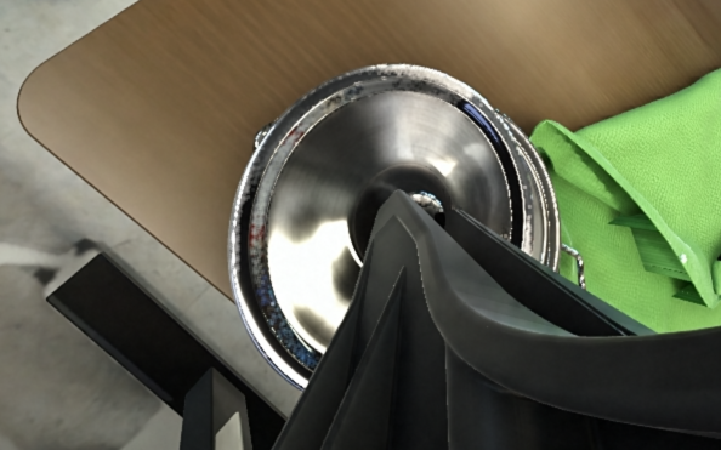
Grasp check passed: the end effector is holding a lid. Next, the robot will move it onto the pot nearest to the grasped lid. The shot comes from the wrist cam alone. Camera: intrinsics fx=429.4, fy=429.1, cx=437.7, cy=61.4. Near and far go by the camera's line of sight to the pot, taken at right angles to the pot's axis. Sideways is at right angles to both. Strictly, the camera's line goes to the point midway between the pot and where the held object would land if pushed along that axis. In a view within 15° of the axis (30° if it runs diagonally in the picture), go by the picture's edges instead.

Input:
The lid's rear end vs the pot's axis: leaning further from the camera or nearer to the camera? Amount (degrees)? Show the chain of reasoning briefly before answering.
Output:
Leading end at (403, 218)
10 mm back along its center line: (416, 222)
If it were straight, that would be at (416, 222)
The difference has a component of 0.1 px nearer to the camera
At about 3.13 px/mm, that's 0.1 / 3.13 = 0.0 mm
Its rear end leans asin(0.0 / 10) = 0° that way
Answer: 0°
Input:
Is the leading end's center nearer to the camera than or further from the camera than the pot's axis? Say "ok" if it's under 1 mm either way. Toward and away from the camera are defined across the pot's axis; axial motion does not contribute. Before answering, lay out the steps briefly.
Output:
Leading end at (403, 218), pot at (452, 234)
Gap along the axis ≈ 10.2 mm
Pushed straight on, it lands at (391, 215)
Its miss has a component of 62.8 px nearer to the camera
Scale that way ≈ 2.65 px/mm
Offset = 62.8 / 2.65 = 23.7 mm
Answer: Nearer
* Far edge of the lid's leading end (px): (528, 252)
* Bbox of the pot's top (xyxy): [306, 94, 561, 401]
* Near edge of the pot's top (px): (316, 197)
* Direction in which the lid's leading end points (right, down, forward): [-0.44, 0.21, 0.87]
